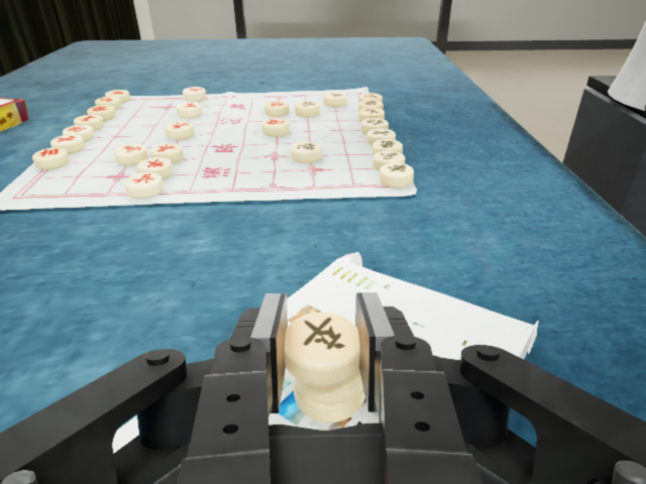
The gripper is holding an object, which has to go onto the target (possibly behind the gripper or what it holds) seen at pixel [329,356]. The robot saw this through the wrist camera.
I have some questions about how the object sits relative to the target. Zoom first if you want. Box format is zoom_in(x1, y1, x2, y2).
zoom_in(210, 290, 380, 460)
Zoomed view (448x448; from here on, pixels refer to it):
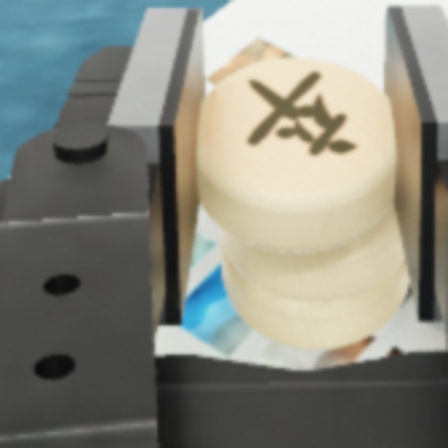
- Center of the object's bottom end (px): [296, 179]
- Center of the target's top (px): [316, 174]
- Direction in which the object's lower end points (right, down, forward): [0.00, 0.85, 0.53]
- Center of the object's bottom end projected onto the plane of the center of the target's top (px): [296, 191]
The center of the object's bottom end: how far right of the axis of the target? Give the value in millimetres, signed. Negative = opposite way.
-2.6
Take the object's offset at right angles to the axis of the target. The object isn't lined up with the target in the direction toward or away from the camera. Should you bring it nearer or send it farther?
Farther
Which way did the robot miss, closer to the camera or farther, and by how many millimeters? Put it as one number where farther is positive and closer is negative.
-2.9 mm
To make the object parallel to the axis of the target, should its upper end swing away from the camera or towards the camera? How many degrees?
Towards, 1°
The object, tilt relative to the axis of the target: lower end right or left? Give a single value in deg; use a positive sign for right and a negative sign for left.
0
